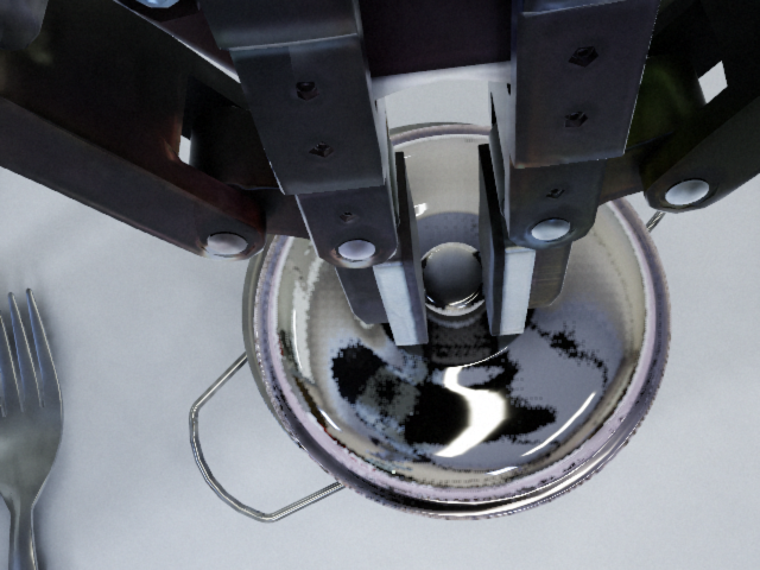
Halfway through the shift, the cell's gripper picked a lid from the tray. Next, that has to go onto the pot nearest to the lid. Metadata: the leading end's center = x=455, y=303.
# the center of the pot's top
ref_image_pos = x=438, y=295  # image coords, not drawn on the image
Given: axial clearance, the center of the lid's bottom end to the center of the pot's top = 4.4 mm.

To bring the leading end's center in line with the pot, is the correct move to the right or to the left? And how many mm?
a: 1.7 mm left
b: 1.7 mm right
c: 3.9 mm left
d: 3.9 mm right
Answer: c
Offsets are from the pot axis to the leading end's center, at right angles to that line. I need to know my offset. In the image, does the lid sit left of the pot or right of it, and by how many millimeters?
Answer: Right of it, 3.9 mm
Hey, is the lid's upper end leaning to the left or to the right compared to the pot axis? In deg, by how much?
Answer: Left, 2°
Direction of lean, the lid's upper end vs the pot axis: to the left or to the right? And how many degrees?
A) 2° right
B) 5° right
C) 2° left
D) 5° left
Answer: C
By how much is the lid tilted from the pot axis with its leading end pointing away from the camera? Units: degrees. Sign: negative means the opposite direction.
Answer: 0
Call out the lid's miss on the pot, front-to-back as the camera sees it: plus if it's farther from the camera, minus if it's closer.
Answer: -3.4 mm
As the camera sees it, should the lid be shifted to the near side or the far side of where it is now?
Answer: the far side
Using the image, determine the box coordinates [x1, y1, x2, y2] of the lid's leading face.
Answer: [255, 125, 671, 519]
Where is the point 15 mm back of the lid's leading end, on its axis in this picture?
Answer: x=453, y=281
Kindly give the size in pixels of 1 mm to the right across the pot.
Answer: 4.2
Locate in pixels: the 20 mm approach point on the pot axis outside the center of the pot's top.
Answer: x=438, y=265
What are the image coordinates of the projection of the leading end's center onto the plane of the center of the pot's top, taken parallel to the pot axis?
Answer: x=454, y=309
